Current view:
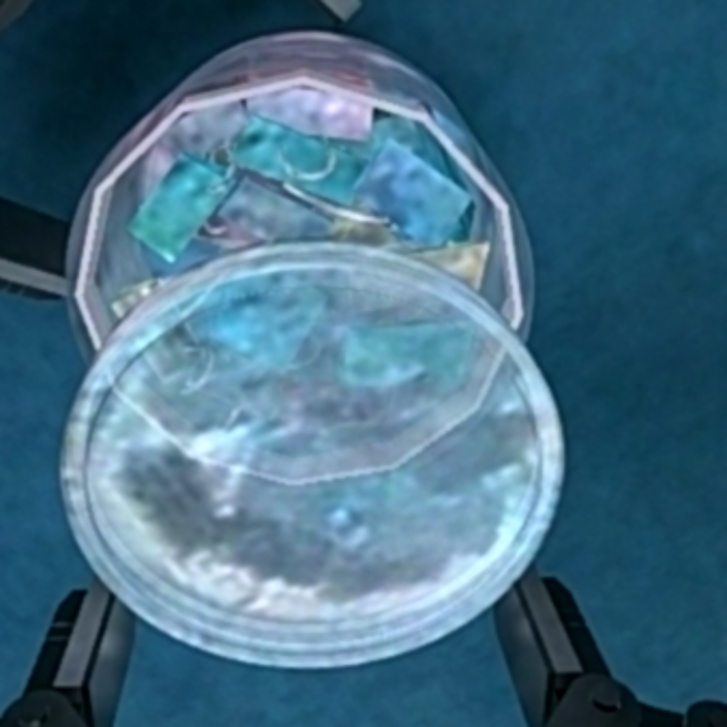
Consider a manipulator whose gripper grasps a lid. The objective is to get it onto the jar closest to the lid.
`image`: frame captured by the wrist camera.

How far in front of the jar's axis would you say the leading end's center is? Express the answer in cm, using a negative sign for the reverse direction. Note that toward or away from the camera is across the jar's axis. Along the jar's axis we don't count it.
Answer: -3.16
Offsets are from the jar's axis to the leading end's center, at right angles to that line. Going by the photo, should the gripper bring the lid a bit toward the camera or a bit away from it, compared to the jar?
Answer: A bit toward the camera, 31.6 mm.
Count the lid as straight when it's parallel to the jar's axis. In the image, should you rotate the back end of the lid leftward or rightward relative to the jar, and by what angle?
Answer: Leftward, 3.7°
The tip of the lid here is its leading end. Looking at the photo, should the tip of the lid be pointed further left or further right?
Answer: It should be pointed further right.
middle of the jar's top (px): (298, 304)
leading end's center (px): (312, 455)
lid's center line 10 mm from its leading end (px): (313, 485)
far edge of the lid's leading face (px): (296, 625)
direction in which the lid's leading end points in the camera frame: [-0.02, -0.42, 0.91]
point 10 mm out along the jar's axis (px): (295, 326)
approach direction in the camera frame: [0.04, -0.41, 0.91]
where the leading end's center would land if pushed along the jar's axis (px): (313, 432)
